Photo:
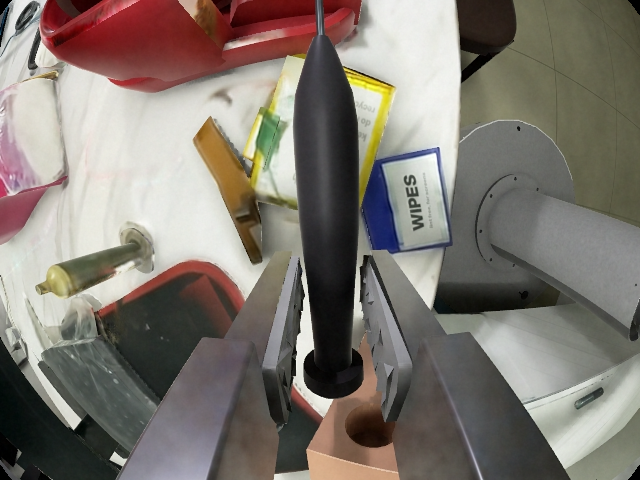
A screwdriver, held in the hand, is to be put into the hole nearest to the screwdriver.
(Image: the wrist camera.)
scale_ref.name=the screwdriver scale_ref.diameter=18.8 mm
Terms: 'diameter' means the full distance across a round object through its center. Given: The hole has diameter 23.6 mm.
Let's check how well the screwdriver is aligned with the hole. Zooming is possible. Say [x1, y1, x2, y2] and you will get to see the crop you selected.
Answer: [110, 110, 480, 480]
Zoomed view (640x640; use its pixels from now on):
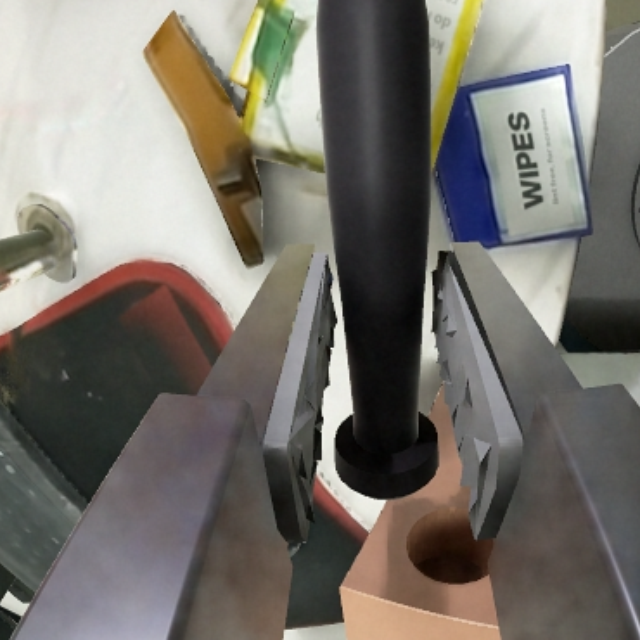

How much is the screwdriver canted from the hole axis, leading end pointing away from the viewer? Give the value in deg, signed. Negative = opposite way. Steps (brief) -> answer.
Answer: If it were straight, the screwdriver would be seen about 43° from end-on
It's seen about 42° from end-on
Its tail end leans 43 - 42 = 1° toward the viewer, so its leading end points away from the viewer
Answer: +1

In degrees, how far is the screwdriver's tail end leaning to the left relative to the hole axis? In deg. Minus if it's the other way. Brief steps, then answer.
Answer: Leading end at [387, 467]
50 mm back along its center line: [378, 202]
If it were straight, that would be at [385, 200]
The difference has a component of 5.8 px to the left
At about 7.36 px/mm, that's 5.8 / 7.36 = 0.8 mm
Its tail end leans asin(0.8 / 50) = 1° that way, so its leading end points to the right
Answer: +1

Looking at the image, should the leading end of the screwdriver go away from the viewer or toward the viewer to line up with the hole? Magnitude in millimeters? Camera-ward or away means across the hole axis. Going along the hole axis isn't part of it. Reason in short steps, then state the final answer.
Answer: Leading end at [387, 467], hole at [456, 543]
Gap along the axis ≈ 33.9 mm
Pushed straight in, it lands at [386, 561]
Its miss has a component of 22.4 px toward the viewer
Scale that way ≈ 3.33 px/mm
Offset = 22.4 / 3.33 = 6.7 mm
Answer: Away, 6.7 mm

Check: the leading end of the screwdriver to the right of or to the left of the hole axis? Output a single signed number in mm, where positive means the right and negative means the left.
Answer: -15.8

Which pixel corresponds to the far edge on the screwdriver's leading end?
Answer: [392, 435]

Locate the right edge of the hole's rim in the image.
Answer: [505, 544]

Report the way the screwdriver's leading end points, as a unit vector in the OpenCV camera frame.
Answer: [0.05, 0.95, 0.31]
